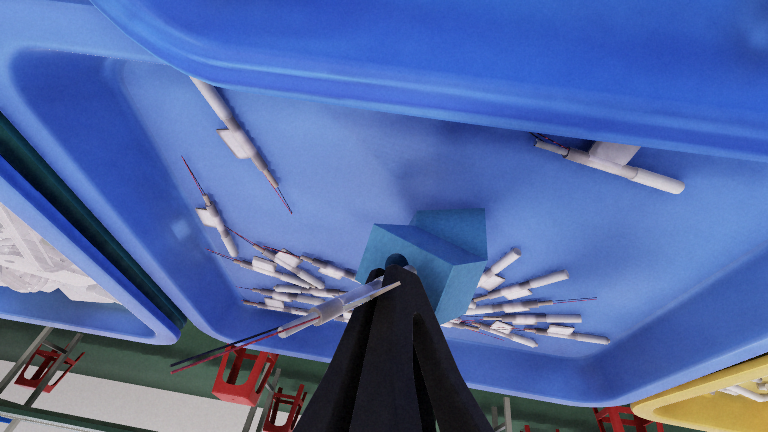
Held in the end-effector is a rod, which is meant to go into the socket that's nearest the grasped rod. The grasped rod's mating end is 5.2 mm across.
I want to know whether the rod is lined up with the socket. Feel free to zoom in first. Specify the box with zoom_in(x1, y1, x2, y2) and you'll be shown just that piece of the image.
zoom_in(330, 210, 480, 360)
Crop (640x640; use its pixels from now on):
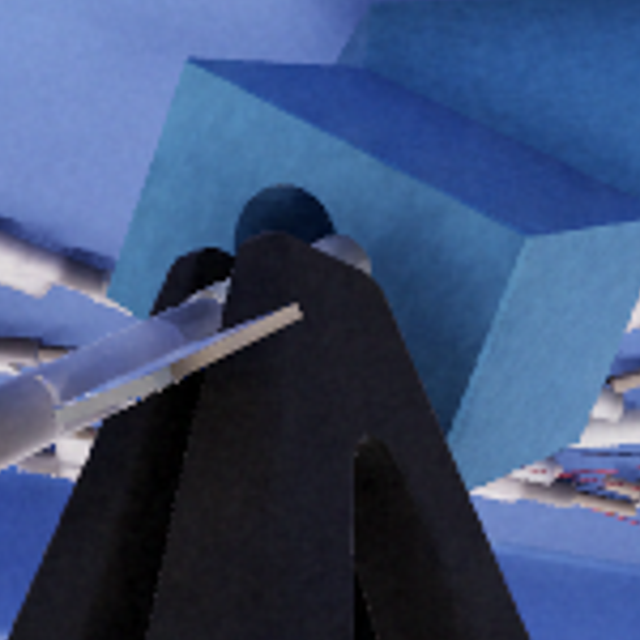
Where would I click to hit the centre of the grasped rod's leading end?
(343, 265)
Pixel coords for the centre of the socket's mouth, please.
(284, 247)
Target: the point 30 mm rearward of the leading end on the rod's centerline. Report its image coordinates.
(129, 363)
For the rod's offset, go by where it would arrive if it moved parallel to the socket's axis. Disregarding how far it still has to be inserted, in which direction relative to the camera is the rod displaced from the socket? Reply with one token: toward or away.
toward
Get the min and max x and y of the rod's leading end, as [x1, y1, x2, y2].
[315, 234, 372, 296]
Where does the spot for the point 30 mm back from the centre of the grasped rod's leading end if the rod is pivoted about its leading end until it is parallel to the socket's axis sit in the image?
(103, 302)
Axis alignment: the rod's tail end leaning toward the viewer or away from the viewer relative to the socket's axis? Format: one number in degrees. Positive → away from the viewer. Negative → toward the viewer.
-2.5
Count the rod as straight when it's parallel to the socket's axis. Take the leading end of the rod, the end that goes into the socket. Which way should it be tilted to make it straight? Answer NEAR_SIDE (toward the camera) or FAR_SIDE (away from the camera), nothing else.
NEAR_SIDE
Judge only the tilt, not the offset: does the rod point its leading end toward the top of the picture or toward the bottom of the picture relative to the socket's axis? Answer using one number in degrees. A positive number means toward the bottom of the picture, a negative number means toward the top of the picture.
-7.9
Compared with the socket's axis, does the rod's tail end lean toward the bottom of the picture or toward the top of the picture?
down
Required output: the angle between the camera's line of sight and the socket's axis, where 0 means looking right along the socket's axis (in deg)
34.3 deg
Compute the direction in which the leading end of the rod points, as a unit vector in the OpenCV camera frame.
[0.53, -0.07, 0.85]
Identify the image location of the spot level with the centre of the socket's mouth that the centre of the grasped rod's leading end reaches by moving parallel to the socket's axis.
(364, 262)
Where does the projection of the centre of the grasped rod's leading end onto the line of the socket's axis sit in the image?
(262, 250)
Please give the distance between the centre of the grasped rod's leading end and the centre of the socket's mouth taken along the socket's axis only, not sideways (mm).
3 mm
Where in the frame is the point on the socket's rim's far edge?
(233, 255)
